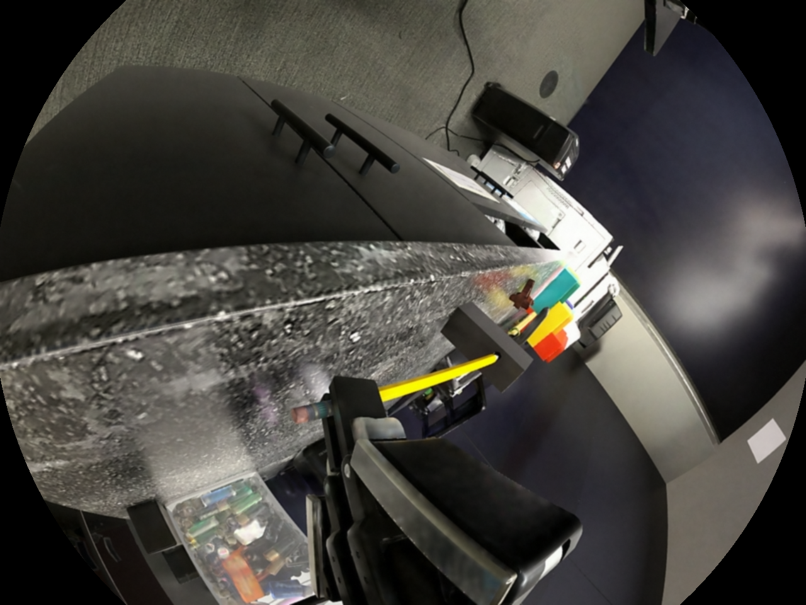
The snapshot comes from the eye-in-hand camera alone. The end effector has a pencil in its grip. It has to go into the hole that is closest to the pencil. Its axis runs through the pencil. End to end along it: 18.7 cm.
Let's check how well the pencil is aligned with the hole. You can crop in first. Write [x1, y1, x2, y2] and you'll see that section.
[440, 310, 540, 410]
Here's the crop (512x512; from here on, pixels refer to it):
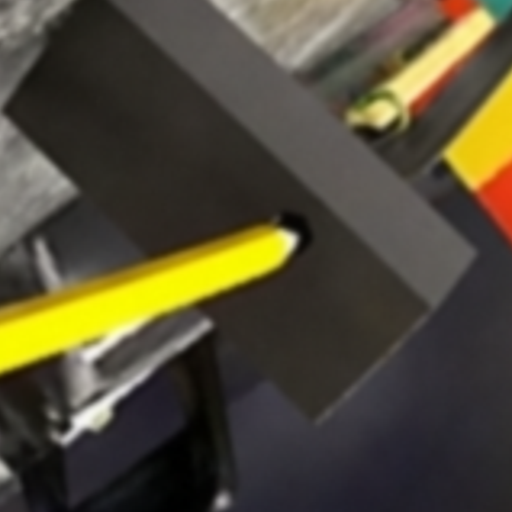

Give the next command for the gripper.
Swing the pencil's tail end 4 degrees right and 9 degrees toward the bottom of the picture, pivoting on its leading end. Shift the pencil 2 mm left and 1 mm toward the bottom of the picture. Then slide it straight in.
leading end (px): (294, 237)
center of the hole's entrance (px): (291, 233)
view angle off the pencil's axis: 26 degrees
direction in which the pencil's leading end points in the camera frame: [0.69, 0.01, 0.73]
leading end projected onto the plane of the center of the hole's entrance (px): (302, 229)
